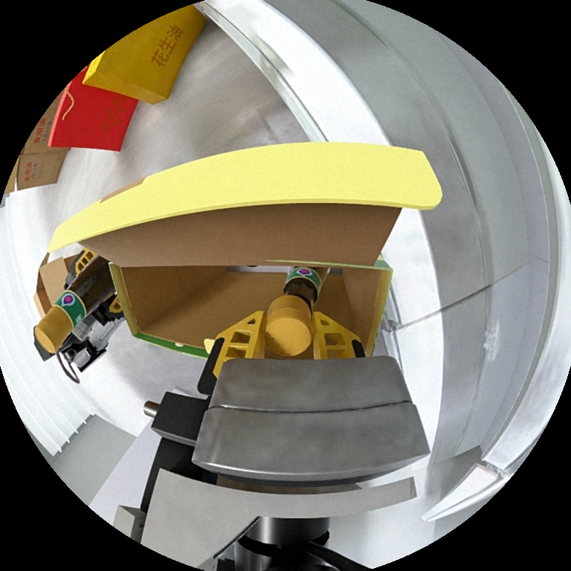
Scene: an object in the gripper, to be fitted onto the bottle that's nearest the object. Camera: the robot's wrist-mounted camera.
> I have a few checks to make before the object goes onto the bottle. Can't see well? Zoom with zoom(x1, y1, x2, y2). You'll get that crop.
zoom(230, 270, 330, 370)
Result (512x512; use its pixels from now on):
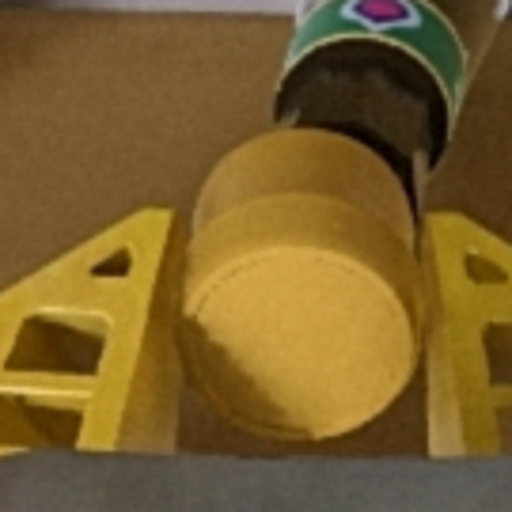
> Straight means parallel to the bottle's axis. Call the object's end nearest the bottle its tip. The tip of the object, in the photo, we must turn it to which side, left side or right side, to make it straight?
right
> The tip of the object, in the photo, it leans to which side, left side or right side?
left
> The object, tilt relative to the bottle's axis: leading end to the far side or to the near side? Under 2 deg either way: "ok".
Far side
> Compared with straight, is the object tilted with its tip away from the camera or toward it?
It's tilted with its tip away from the camera.
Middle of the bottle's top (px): [336, 195]
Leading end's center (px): [303, 228]
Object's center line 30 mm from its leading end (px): [296, 332]
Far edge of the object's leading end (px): [273, 316]
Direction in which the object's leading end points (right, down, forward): [0.05, -0.32, 0.95]
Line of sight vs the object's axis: 27 deg
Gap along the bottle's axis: 13 mm
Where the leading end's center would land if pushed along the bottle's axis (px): [316, 191]
